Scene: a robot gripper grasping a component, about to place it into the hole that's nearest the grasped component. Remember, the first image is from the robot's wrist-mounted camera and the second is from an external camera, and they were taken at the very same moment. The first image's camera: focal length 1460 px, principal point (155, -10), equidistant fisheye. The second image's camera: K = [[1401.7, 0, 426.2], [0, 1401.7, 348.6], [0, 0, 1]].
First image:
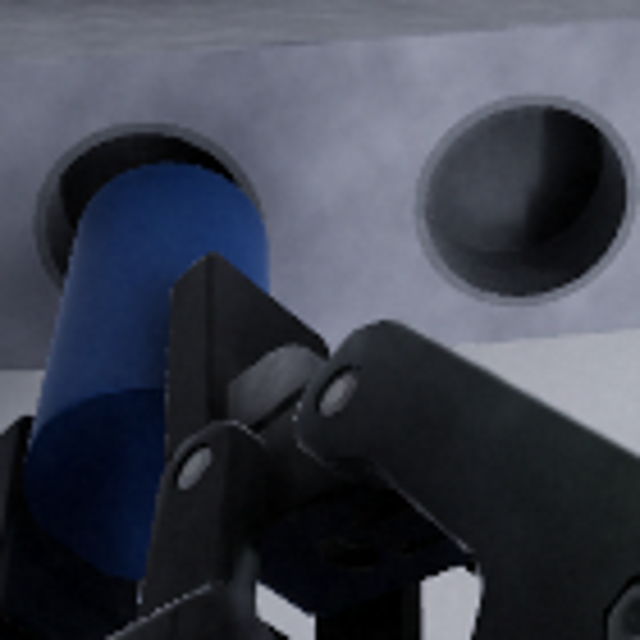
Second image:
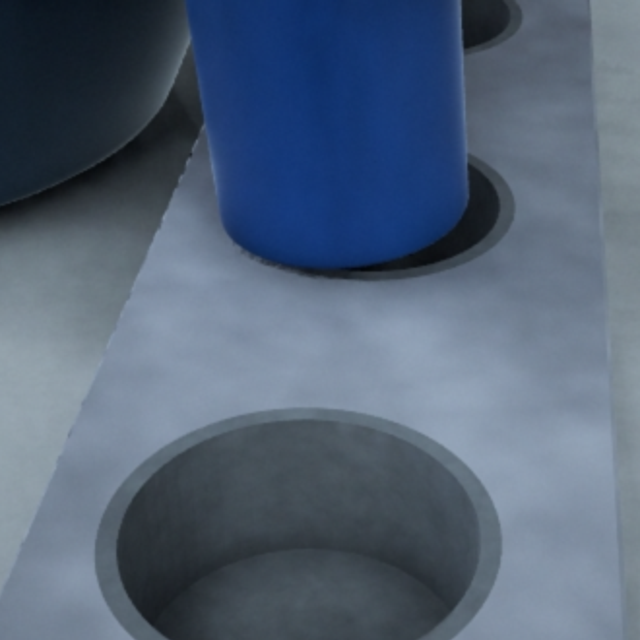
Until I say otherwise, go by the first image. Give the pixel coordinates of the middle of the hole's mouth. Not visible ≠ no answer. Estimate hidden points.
(148, 230)
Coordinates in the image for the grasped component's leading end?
(171, 247)
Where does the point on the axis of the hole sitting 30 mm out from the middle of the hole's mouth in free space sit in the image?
(132, 317)
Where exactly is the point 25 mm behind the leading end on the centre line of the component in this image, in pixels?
(163, 334)
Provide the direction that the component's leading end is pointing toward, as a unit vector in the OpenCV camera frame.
[0.06, -0.32, 0.95]
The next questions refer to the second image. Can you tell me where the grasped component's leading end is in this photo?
(344, 204)
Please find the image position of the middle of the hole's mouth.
(369, 200)
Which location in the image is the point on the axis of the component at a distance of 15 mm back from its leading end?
(333, 88)
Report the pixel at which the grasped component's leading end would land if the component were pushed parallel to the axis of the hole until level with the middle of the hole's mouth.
(344, 213)
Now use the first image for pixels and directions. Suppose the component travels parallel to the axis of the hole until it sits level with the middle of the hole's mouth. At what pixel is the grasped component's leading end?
(172, 244)
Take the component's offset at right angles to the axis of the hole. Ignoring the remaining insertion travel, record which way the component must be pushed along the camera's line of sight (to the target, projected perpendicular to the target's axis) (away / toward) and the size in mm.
Toward, 2 mm
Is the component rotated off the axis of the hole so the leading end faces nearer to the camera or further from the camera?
Nearer
